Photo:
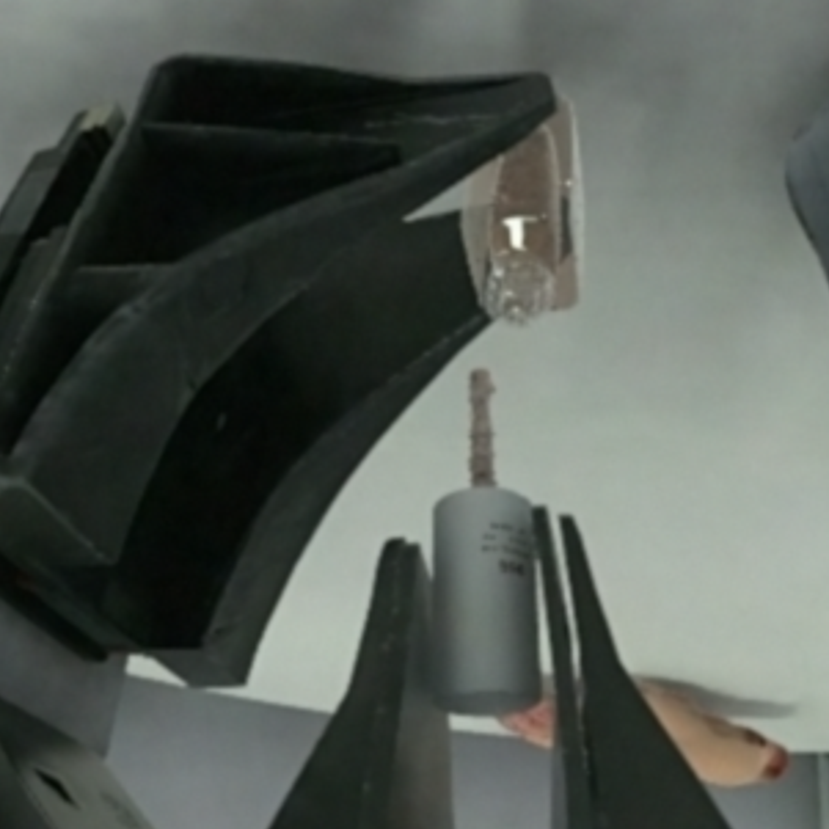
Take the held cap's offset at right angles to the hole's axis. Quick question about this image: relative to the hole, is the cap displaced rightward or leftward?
It's displaced leftward.
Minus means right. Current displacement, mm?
5.6 mm
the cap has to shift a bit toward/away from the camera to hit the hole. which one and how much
away, 2.0 mm
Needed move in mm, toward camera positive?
-2.0 mm
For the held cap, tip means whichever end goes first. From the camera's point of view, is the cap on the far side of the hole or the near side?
The near side
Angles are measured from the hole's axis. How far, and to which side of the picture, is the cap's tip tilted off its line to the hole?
5° to the left
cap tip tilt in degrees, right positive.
-5
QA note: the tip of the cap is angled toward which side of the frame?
Left
